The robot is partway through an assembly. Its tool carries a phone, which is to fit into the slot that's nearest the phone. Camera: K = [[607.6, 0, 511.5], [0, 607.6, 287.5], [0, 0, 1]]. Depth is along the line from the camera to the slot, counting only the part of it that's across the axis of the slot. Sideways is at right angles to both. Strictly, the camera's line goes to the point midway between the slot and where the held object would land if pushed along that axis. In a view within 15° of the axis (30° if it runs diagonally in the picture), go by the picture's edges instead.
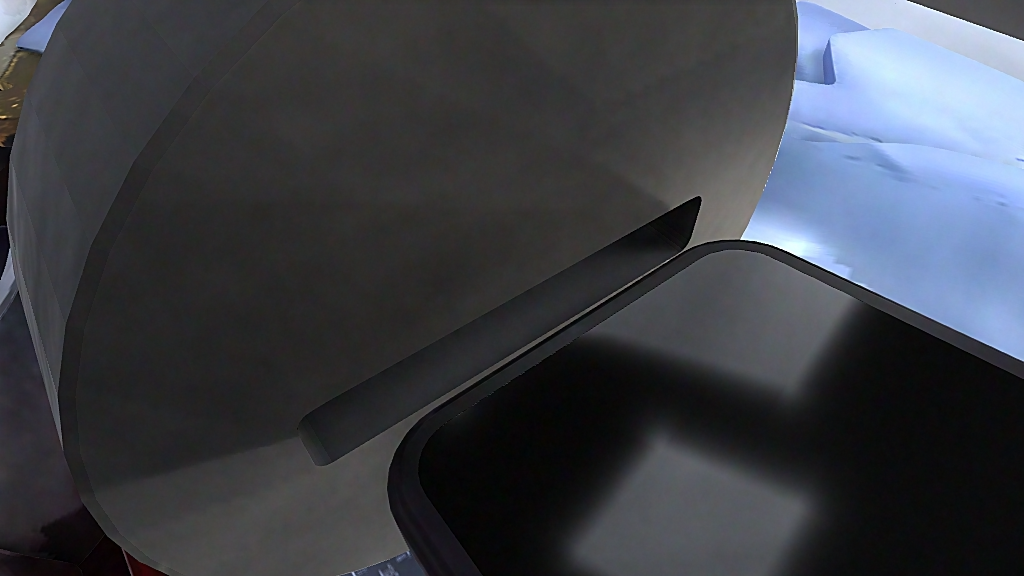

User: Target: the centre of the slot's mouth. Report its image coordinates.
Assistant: x=533, y=315

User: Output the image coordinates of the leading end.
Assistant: x=570, y=341

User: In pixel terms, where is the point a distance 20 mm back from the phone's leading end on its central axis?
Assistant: x=655, y=409

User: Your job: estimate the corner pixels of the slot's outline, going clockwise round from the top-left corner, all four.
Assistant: x=292, y=421, x=705, y=191, x=688, y=247, x=317, y=471

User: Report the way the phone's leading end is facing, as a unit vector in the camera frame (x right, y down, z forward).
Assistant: [-0.58, -0.45, 0.68]

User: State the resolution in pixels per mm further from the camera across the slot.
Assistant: 2.9

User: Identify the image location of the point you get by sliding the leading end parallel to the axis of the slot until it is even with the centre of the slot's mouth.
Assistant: x=548, y=320

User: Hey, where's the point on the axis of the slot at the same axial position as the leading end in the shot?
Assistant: x=555, y=337

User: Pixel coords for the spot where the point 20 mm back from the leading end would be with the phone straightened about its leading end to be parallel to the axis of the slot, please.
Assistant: x=654, y=422

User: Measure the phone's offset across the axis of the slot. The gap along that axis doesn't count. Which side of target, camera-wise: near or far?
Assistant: Far.

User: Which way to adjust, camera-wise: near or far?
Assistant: Near.

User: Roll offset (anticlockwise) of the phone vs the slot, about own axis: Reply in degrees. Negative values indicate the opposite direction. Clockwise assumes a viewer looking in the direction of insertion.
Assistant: 2

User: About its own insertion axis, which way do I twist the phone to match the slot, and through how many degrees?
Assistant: Clockwise, through 2 degrees.

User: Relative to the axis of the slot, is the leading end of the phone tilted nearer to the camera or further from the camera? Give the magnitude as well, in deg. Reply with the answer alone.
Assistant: 10 degrees further

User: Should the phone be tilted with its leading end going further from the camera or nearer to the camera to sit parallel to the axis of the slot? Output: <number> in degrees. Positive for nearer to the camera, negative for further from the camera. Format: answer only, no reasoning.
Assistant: 10

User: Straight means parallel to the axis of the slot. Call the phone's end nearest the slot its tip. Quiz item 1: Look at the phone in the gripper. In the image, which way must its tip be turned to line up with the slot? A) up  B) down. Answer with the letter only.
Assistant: A

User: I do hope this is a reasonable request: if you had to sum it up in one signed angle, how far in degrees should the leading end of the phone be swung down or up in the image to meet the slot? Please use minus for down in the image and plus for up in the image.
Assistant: +5°
